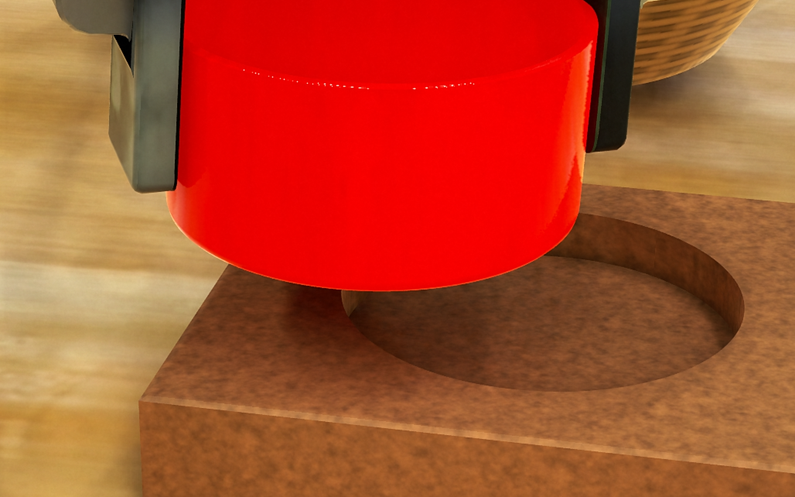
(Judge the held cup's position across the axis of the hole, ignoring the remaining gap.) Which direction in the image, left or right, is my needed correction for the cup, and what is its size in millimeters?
Right, 30.3 mm
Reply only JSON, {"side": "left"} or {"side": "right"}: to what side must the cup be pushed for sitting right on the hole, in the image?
{"side": "right"}
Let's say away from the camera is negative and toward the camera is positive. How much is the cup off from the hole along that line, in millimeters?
+13.7 mm
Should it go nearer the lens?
No
